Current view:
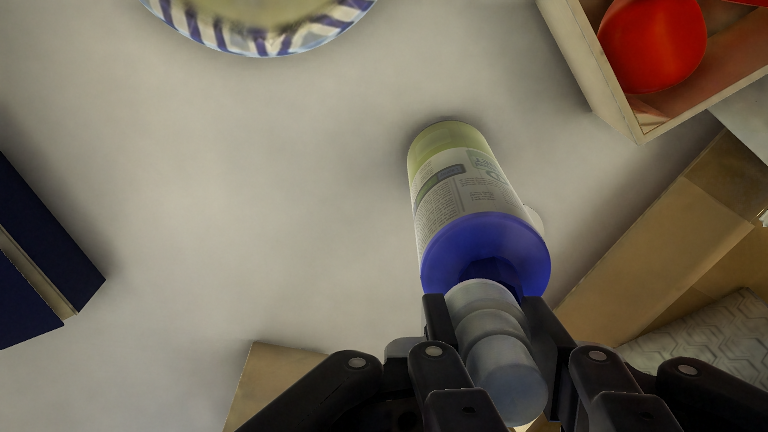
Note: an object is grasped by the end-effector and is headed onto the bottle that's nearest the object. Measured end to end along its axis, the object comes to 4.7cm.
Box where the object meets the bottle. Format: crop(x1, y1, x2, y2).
crop(330, 192, 570, 432)
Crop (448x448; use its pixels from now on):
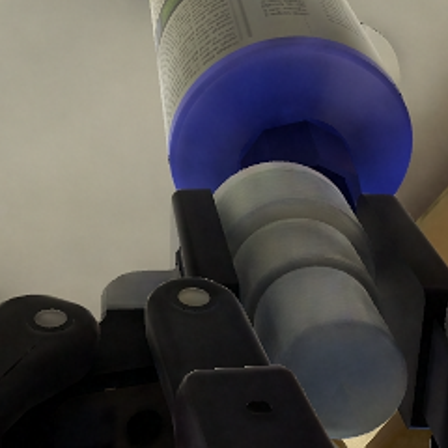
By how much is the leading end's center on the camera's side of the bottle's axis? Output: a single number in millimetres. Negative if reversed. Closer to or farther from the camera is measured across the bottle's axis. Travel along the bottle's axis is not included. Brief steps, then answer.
Leading end at (275, 234), bottle at (307, 207)
Gap along the axis ≈ 11.9 mm
Pushed straight on, it lands at (264, 194)
Its miss has a component of 23.3 px toward the camera
Scale that way ≈ 4.28 px/mm
Offset = 23.3 / 4.28 = 5.4 mm
Answer: 5.4
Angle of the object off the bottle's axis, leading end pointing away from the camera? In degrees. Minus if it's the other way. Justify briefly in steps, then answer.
Leading end at (275, 234)
30 mm back along its center line: (310, 316)
If it were straight, that would be at (307, 359)
The difference has a component of 37.0 px toward the camera
At about 5.04 px/mm, that's 37.0 / 5.04 = 7.3 mm
Its tail end leans asin(7.3 / 30) = 14° that way, so its leading end points away from the camera
Answer: 14
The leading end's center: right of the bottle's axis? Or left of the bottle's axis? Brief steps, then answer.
Leading end at (275, 234), bottle at (307, 207)
Gap along the axis ≈ 11.9 mm
Pushed straight on, it lands at (264, 194)
Its miss has a component of 37.4 px left
Scale that way ≈ 5.33 px/mm
Offset = 37.4 / 5.33 = 7.0 mm
Answer: Left
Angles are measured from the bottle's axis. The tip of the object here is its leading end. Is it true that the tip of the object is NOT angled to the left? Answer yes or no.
no
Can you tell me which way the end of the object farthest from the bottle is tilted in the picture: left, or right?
Right
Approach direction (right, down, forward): [0.00, -0.45, 0.89]
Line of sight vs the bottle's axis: 38°
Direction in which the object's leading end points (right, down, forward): [0.00, -0.21, 0.98]
